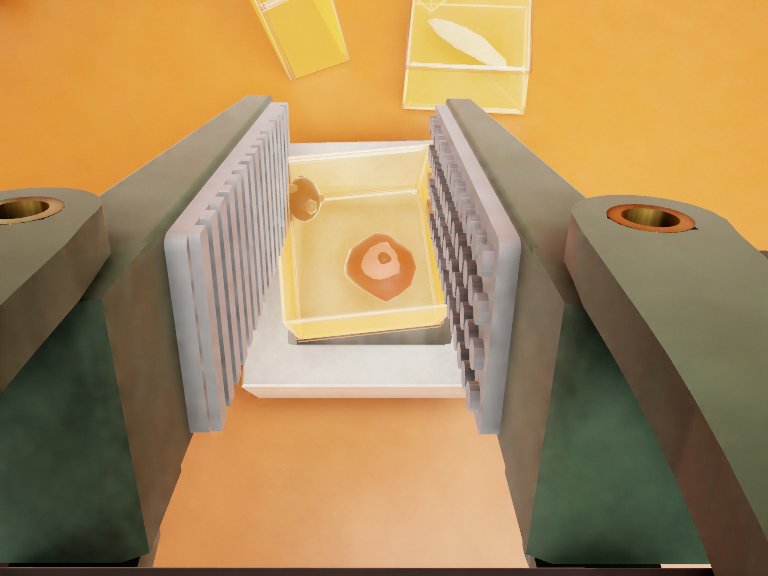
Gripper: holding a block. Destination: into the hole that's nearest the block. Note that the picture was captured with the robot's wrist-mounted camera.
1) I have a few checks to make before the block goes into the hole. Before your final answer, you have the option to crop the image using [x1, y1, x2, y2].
[210, 110, 560, 460]
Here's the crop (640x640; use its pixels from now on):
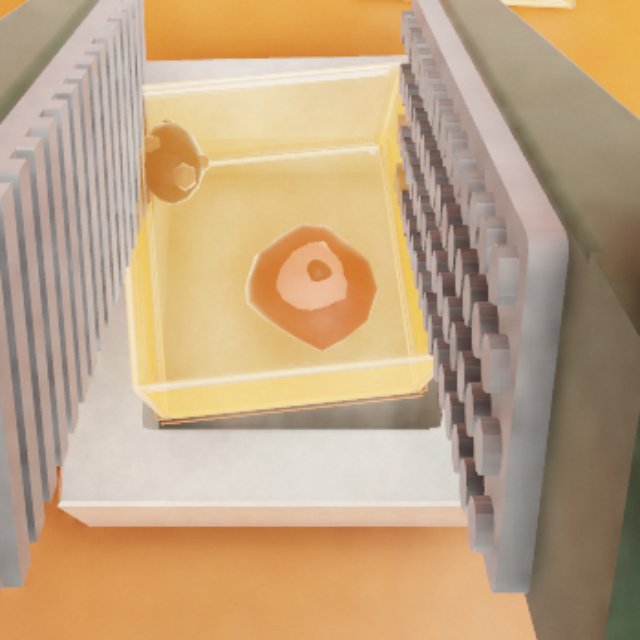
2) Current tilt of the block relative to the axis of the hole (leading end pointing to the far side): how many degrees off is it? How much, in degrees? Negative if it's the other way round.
0
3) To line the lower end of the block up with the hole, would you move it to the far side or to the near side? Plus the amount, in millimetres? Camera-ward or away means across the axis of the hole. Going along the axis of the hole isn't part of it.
0 mm
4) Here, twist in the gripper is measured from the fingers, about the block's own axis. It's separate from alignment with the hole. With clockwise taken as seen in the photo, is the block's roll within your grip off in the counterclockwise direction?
Yes
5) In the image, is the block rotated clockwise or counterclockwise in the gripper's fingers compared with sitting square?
counterclockwise
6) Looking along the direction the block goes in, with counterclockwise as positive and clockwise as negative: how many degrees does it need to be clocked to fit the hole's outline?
-7°
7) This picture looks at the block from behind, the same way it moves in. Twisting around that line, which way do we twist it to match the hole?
Clockwise.
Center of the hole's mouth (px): (293, 277)
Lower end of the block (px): (277, 277)
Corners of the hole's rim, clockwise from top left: (157, 139), (435, 135), (442, 428), (141, 430)
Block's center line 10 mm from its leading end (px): (276, 240)
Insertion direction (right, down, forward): [0.05, 0.30, 0.95]
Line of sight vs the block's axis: 21 degrees
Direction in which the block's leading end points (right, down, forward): [-0.02, 0.33, 0.94]
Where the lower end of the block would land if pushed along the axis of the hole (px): (279, 285)
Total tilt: 4 degrees
